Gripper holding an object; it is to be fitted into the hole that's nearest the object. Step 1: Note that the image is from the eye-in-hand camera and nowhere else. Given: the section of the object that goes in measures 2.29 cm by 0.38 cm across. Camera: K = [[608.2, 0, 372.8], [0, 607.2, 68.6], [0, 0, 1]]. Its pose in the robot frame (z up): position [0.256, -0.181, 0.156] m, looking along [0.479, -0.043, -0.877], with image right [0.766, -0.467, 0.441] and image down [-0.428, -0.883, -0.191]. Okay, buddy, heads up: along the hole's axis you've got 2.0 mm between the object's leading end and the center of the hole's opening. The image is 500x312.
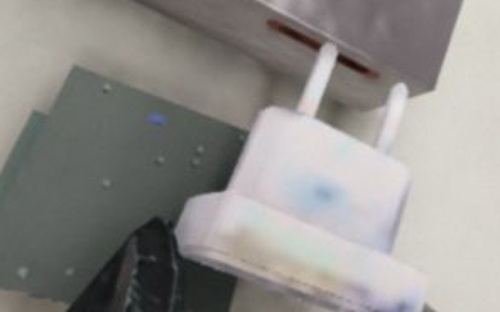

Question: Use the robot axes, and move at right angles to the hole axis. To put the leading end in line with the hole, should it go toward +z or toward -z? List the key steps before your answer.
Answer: Move to the right ≈ -10.2 mm, along [0.58, -0.76, 0.30]
Move further from the camera ≈ 6.4 mm, along [0.18, -0.24, -0.95]
z: -10.2 × 0.3 + 6.4 × -0.95 = -9.1 mm
Answer: -z
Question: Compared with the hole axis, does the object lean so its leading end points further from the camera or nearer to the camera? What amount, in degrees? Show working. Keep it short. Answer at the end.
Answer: If it were straight, the object would be seen about 69° from end-on
It's seen about 66° from end-on
Its tail end leans 69 - 66 = 3° nearer to the camera, so its leading end points further from the camera
Answer: 3 degrees further
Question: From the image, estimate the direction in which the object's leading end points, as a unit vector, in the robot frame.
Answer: [0.79, 0.61, -0.06]
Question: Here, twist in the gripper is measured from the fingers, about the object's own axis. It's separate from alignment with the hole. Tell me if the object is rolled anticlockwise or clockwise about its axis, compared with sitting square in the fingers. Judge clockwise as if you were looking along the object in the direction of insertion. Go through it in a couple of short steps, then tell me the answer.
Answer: Across its leading end, its midline runs from (323, 40) to (408, 88)
Square in the fingers, that would run from (322, 41) to (410, 88)
So it's rolled about 3° clockwise
Answer: clockwise
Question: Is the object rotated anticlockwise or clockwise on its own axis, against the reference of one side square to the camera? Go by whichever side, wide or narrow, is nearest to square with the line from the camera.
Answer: clockwise
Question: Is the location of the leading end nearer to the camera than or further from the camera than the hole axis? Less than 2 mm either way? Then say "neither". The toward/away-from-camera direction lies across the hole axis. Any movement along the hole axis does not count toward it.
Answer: nearer
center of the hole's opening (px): (324, 50)
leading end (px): (367, 65)
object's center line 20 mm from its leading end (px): (338, 149)
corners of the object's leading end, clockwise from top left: (319, 42), (327, 38), (413, 87), (404, 90)
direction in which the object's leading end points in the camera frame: [0.30, -0.86, 0.41]
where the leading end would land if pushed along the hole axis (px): (370, 57)
